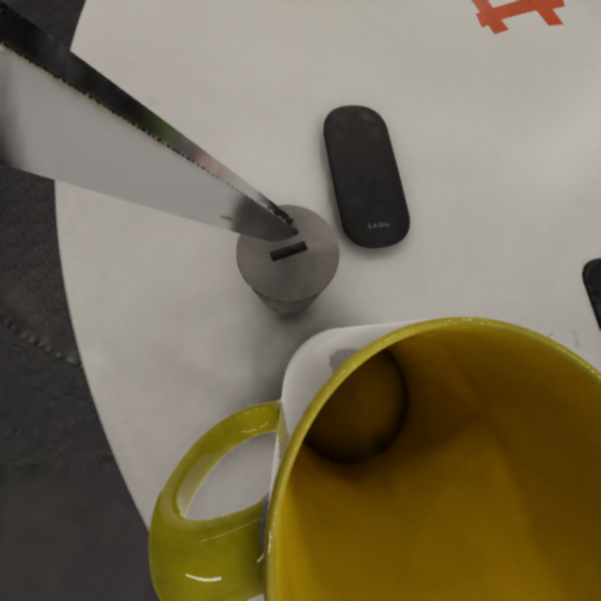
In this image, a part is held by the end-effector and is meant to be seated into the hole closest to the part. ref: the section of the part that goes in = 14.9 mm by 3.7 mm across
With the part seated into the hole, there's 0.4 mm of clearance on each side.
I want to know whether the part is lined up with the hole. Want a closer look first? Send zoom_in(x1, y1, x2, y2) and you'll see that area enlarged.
zoom_in(130, 70, 420, 360)
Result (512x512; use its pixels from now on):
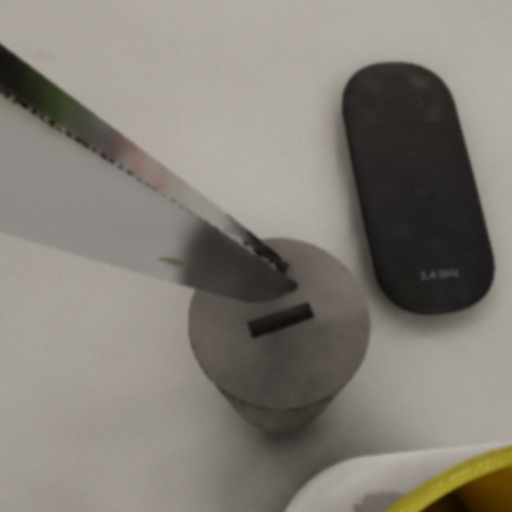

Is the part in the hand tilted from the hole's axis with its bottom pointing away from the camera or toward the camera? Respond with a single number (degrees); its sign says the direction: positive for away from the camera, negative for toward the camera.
18

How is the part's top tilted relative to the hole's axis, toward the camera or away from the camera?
toward

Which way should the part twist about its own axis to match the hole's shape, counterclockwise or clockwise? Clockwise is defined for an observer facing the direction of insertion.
counterclockwise

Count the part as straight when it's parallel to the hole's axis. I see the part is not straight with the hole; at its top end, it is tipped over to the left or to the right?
It is tipped to the left.

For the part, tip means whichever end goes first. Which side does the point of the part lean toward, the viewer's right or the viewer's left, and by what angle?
The viewer's right, 23°

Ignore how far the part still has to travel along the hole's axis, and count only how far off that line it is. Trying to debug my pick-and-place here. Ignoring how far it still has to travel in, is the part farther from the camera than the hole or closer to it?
Farther

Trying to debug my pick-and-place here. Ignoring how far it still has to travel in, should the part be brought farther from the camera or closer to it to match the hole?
Closer
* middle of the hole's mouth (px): [280, 319]
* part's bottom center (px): [279, 290]
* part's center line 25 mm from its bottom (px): [217, 261]
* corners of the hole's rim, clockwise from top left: [246, 322], [308, 301], [314, 317], [252, 339]
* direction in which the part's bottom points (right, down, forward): [0.34, -0.14, 0.93]
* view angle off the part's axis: 25 degrees
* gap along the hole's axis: 4 mm
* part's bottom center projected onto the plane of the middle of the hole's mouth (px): [279, 297]
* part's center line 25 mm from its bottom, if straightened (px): [279, 210]
